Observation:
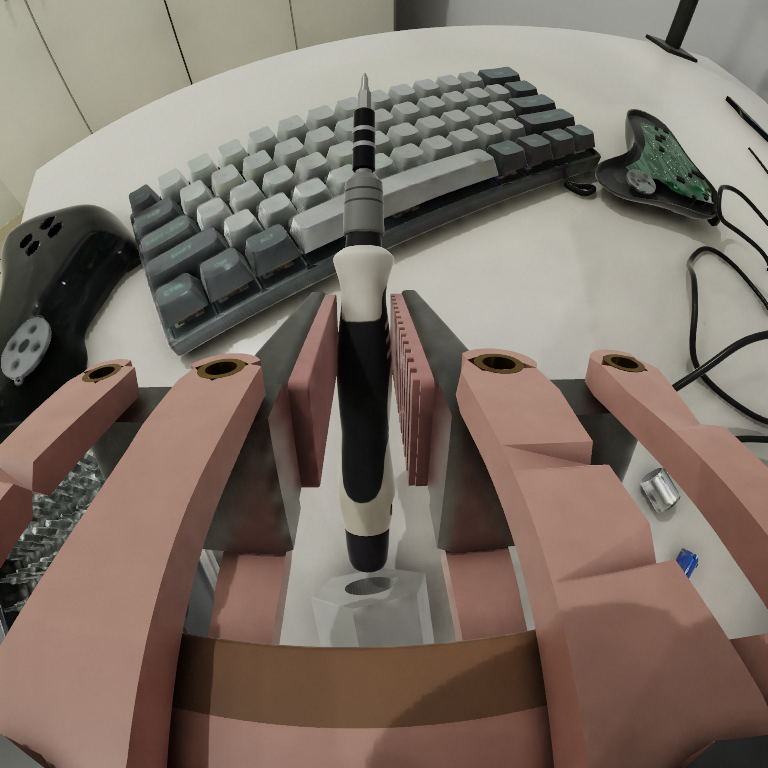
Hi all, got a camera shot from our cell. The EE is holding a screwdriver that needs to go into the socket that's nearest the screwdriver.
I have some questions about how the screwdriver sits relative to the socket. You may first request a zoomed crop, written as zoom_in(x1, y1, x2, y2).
zoom_in(270, 450, 480, 660)
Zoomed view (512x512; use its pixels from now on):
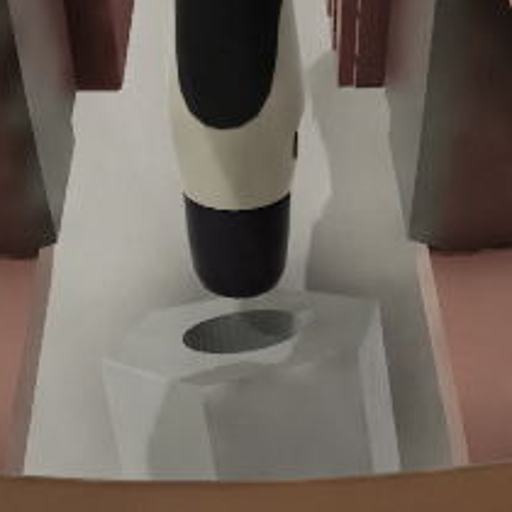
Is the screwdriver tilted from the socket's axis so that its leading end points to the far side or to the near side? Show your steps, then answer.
If it were straight, the screwdriver would be seen about 73° from end-on
It's seen about 57° from end-on
Its tail end leans 73 - 57 = 16° to the near side, so its leading end points to the far side
Answer: Far side
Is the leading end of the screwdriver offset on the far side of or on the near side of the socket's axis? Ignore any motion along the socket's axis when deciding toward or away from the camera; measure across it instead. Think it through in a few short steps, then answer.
Leading end at (239, 285), socket at (243, 330)
Gap along the axis ≈ 5.7 mm
Pushed straight in, it lands at (246, 325)
Its miss has a component of 4.7 px to the far side
Scale that way ≈ 2.49 px/mm
Offset = 4.7 / 2.49 = 1.9 mm
Answer: Far side
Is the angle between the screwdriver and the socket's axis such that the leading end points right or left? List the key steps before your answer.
Leading end at (239, 285)
30 mm back along its center line: (234, 70)
If it were straight, that would be at (206, 59)
The difference has a component of 25.6 px right
At about 8.2 px/mm, that's 25.6 / 8.2 = 3.1 mm
Its tail end leans asin(3.1 / 30) = 6° that way, so its leading end points left
Answer: Left
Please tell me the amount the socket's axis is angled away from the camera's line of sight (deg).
70°
